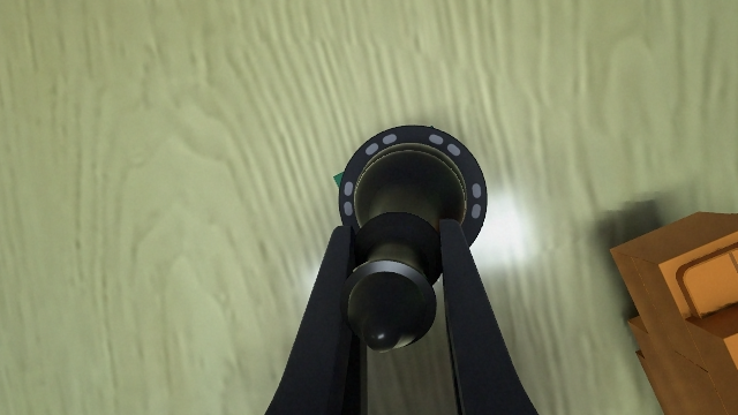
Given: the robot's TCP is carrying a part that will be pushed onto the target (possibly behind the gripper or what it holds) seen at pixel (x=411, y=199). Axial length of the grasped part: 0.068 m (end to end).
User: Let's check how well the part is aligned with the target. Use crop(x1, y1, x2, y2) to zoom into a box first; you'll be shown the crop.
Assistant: crop(260, 5, 670, 415)
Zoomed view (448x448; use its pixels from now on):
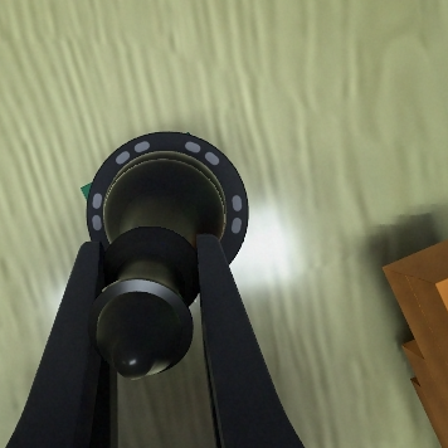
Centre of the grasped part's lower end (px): (165, 209)
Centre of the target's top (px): (166, 212)
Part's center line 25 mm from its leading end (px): (157, 246)
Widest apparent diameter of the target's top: 164 px
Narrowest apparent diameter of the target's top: 162 px
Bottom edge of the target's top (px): (166, 294)
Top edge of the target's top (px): (166, 130)
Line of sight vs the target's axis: 2 deg
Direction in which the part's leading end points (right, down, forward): [0.14, -0.31, 0.94]
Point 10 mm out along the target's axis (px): (165, 213)
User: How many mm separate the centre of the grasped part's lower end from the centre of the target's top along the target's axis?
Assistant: Can't tell exactly when looking along the axis: roughly 0 to 14 mm. A side view would settle it.
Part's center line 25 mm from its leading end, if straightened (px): (162, 211)
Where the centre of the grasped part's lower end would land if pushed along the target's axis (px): (165, 209)
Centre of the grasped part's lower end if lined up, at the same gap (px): (165, 213)
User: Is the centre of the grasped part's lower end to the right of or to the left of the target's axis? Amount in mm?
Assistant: 0 mm
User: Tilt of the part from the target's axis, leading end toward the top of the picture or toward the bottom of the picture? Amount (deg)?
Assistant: 16 deg up
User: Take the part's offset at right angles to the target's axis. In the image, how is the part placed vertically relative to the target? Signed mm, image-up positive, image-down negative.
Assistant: +1 mm
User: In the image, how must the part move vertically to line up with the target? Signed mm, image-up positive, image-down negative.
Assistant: -1 mm
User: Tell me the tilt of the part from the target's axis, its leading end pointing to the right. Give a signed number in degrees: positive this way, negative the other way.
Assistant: 2
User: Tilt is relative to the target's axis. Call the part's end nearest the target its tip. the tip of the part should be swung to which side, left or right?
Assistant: left
